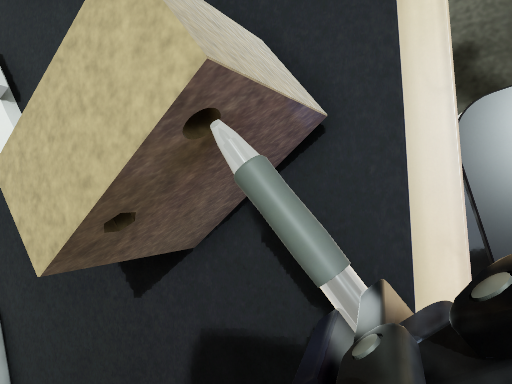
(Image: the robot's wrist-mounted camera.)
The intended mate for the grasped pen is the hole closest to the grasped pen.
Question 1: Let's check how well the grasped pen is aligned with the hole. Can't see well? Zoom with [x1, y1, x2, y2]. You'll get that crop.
[130, 70, 290, 230]
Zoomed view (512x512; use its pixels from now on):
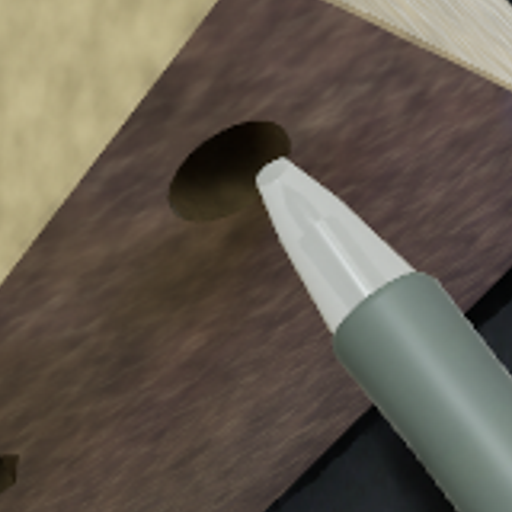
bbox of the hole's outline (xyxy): [167, 120, 290, 222]
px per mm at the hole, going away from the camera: 6.1
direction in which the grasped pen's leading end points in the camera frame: [-0.59, -0.77, 0.24]
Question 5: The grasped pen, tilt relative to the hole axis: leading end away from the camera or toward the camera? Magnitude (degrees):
6° toward
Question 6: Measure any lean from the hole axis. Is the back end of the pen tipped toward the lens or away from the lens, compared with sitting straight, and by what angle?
Away from the lens, 6°
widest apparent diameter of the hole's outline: 140 px
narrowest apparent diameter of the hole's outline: 77 px
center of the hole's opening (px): (230, 173)
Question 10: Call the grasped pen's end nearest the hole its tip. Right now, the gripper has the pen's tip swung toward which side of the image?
Left
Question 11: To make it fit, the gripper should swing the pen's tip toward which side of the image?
Right
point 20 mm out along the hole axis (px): (347, 338)
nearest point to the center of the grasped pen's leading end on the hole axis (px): (233, 176)
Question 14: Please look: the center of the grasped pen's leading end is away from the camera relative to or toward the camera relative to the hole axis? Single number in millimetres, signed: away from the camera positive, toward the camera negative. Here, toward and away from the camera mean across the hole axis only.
3
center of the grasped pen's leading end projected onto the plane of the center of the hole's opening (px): (269, 168)
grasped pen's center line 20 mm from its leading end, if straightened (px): (388, 333)
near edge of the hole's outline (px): (205, 140)
